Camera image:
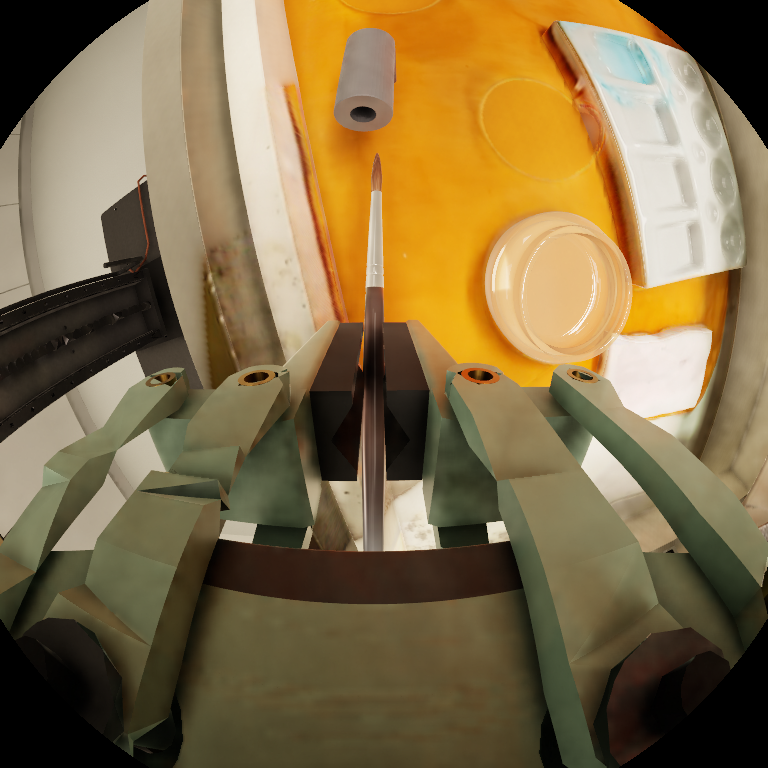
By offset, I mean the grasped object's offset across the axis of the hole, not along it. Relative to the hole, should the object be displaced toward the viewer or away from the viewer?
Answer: Toward the viewer

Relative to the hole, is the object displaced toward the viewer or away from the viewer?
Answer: Away from the viewer

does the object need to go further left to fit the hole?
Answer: yes

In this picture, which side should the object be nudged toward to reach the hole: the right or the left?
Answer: It should be nudged toward the left.

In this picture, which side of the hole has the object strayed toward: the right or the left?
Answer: It has strayed toward the right.
